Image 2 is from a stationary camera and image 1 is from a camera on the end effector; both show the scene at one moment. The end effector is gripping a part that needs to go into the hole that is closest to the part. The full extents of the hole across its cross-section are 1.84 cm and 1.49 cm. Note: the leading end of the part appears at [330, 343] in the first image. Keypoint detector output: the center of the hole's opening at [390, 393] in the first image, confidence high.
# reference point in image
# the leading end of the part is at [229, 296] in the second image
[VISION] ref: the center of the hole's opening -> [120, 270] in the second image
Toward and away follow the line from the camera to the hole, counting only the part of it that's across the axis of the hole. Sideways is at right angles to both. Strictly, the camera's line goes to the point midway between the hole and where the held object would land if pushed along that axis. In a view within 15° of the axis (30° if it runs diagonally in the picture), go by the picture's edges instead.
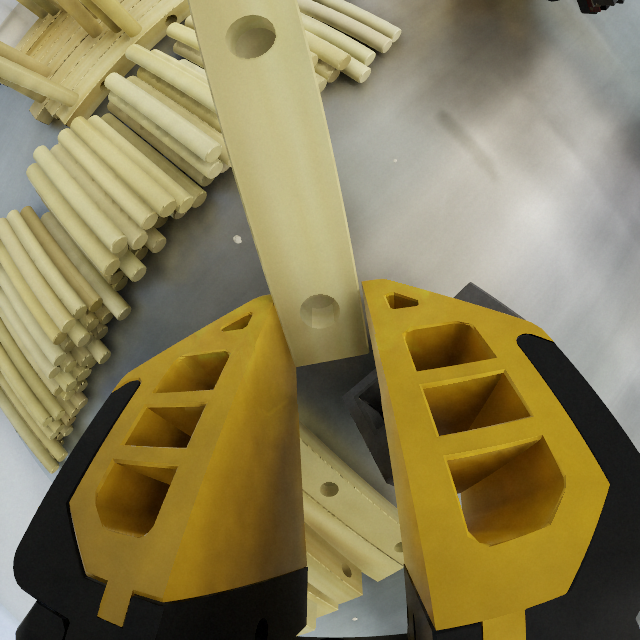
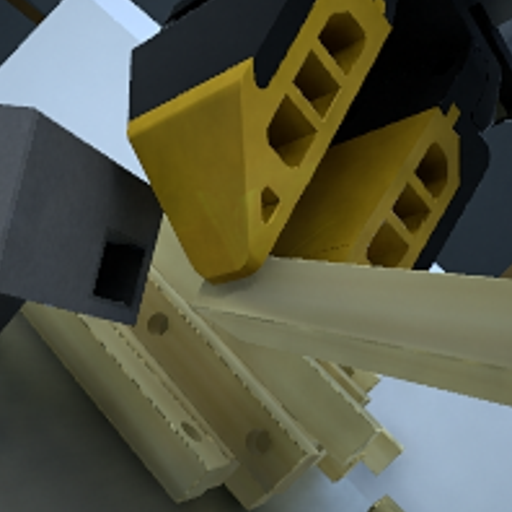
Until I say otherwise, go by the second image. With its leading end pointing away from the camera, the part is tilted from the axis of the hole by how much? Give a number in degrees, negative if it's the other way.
28
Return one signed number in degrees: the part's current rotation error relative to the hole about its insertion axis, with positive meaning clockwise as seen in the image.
15
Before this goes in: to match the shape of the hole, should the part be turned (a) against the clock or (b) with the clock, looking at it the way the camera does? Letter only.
a
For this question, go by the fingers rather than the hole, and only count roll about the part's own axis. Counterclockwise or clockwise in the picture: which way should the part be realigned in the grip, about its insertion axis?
clockwise
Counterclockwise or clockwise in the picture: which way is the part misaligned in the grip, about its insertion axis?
counterclockwise
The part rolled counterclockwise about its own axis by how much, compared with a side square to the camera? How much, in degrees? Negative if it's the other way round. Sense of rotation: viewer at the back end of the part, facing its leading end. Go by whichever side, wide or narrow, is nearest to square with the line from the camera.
-21
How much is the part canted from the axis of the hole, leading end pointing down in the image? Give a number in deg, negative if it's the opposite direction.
2
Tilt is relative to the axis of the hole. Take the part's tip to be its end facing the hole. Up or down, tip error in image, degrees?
Down 2°
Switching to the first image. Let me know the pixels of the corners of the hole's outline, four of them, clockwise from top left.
[358, 396], [402, 358], [426, 389], [377, 430]
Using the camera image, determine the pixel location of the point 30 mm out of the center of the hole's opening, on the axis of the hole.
[330, 341]
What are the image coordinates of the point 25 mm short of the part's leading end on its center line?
[307, 247]
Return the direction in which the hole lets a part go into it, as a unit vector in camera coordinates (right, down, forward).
[0.62, 0.56, 0.55]
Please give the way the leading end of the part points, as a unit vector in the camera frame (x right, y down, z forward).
[0.21, 0.81, 0.54]
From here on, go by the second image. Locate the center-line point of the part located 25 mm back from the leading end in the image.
[310, 310]
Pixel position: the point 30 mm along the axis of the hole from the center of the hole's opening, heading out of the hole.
[233, 295]
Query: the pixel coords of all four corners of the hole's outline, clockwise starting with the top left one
[108, 231], [145, 249], [130, 306], [92, 294]
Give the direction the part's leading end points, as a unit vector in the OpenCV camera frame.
[-0.60, -0.13, 0.79]
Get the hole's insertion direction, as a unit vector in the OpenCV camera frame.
[-0.89, -0.21, 0.41]
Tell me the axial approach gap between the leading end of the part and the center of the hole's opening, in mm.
29.0
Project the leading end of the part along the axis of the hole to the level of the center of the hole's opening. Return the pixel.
[120, 273]
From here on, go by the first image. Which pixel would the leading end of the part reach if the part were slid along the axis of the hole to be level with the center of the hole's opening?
[388, 393]
